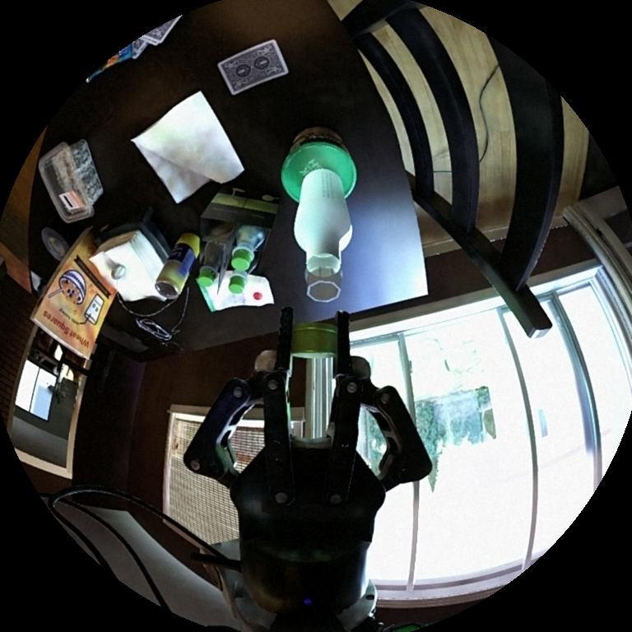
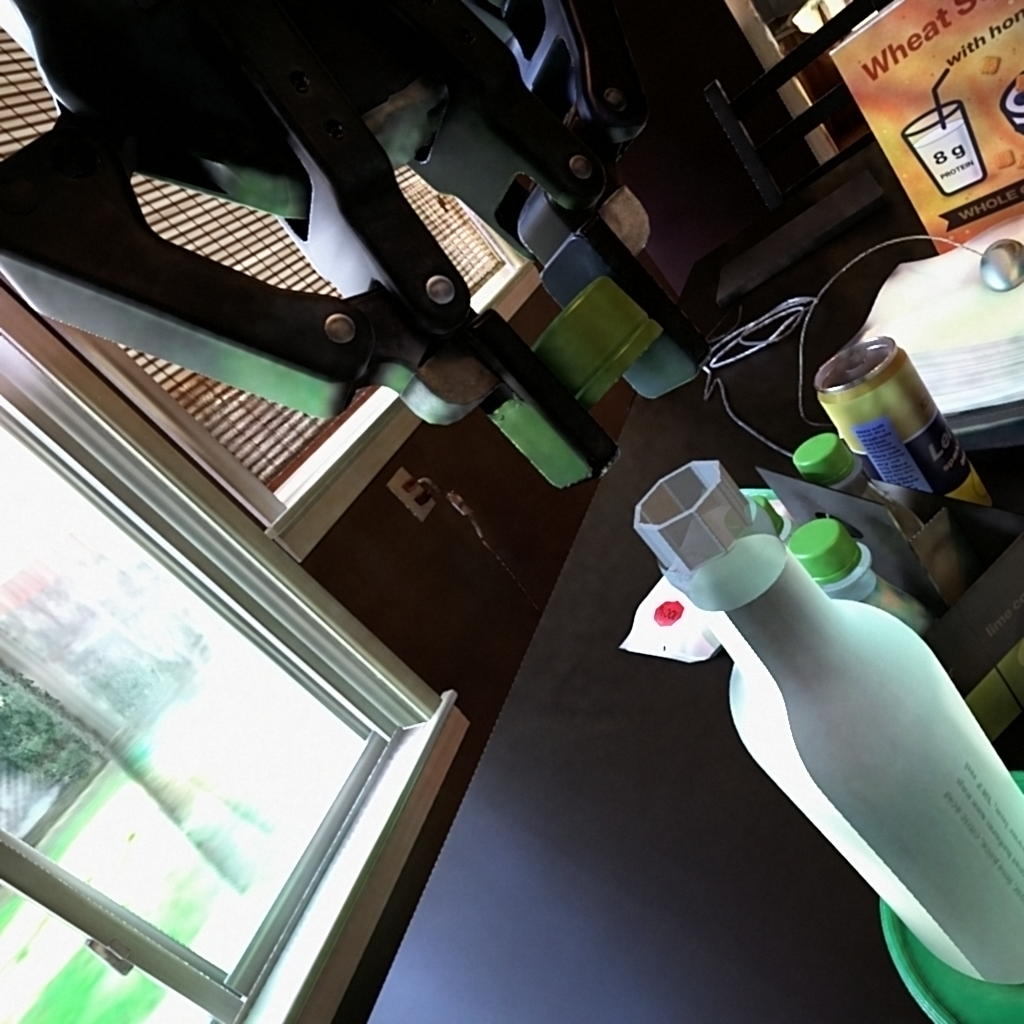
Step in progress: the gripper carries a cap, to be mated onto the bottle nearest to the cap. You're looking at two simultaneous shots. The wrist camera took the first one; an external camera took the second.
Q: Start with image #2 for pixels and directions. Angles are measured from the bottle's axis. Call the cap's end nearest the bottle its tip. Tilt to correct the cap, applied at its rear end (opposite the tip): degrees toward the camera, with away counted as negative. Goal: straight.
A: 14°

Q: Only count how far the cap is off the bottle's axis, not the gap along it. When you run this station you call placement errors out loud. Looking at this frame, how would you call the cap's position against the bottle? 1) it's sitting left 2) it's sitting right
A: 2

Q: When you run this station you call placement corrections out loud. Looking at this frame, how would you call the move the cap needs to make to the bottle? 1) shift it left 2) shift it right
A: 1

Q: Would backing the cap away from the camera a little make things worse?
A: Yes

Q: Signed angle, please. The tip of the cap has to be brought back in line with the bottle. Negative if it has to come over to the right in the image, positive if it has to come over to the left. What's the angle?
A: 9°
